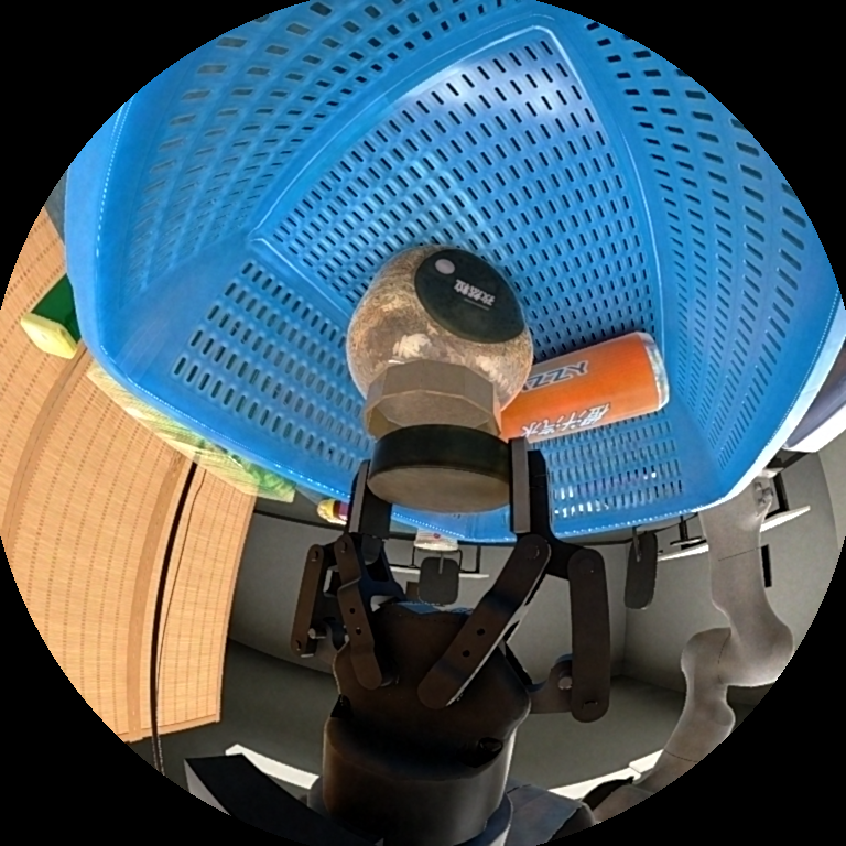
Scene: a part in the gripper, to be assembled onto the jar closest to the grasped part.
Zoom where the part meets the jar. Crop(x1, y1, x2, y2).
crop(290, 340, 540, 590)
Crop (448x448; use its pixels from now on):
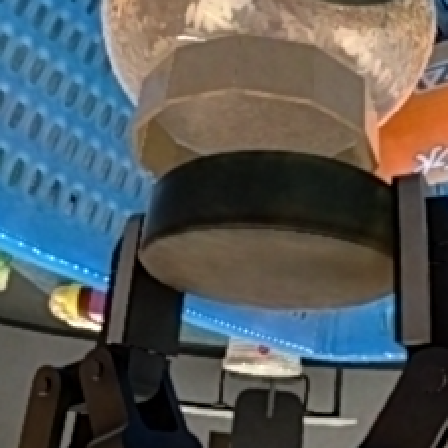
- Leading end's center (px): (278, 214)
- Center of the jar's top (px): (251, 163)
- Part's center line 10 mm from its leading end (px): (275, 250)
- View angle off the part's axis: 66 degrees
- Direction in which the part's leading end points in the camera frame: [0.10, -0.85, 0.51]
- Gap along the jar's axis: 5.9 mm
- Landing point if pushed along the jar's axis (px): (279, 193)
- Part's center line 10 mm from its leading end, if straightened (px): (275, 250)
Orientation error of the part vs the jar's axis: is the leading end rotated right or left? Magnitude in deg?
0 degrees
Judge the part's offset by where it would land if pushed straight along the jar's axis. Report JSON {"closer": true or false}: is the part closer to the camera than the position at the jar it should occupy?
{"closer": false}
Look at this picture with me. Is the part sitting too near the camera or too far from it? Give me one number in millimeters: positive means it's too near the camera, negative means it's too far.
-14.7 mm
